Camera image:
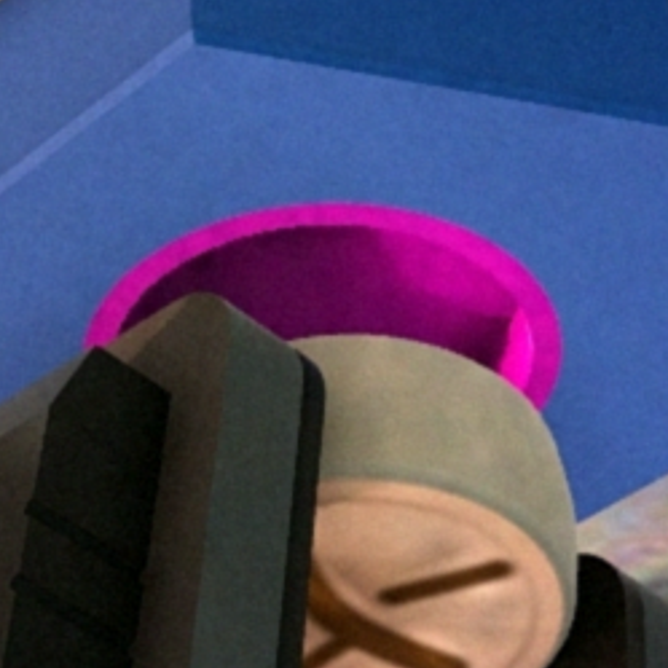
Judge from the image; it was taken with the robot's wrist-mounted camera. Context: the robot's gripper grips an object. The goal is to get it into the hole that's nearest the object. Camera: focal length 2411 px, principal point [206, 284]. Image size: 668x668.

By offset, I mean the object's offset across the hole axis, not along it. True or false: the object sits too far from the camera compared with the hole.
False

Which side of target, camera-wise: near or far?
Near.

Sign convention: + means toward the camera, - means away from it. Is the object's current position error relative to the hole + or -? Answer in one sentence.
The error is +.

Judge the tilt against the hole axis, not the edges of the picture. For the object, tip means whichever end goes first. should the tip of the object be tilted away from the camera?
no

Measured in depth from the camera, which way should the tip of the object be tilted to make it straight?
Toward the camera

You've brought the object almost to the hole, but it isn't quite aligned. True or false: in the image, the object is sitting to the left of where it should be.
False
